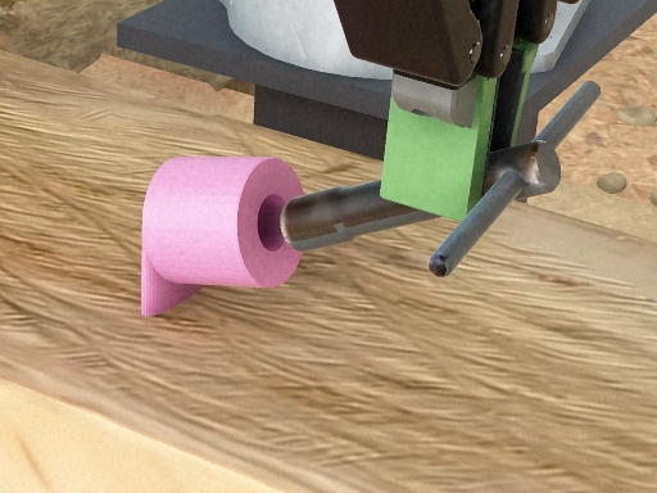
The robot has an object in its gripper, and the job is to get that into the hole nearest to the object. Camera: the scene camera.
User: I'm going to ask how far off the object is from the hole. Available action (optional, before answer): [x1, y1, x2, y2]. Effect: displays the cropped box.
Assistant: [170, 100, 410, 340]
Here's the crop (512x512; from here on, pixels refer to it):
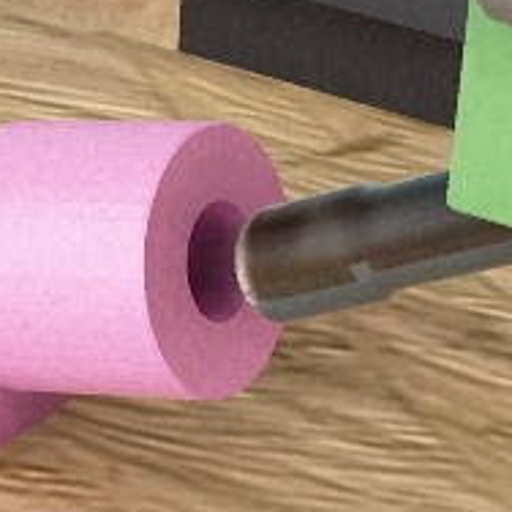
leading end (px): x=269, y=267
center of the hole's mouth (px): x=220, y=261
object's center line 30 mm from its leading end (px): x=464, y=220
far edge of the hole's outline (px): x=253, y=262
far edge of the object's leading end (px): x=304, y=267
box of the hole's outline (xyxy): [186, 199, 253, 323]
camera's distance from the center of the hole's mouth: 44.8 cm
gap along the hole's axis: 8 mm
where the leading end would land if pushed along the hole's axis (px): x=213, y=265
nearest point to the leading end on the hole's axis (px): x=276, y=263
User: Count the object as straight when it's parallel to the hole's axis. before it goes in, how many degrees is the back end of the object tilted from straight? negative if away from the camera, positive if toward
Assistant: +6°
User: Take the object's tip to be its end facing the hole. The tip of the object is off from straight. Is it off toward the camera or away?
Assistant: away
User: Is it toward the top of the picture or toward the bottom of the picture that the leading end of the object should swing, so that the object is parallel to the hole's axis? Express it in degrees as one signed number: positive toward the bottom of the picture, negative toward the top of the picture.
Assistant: -12
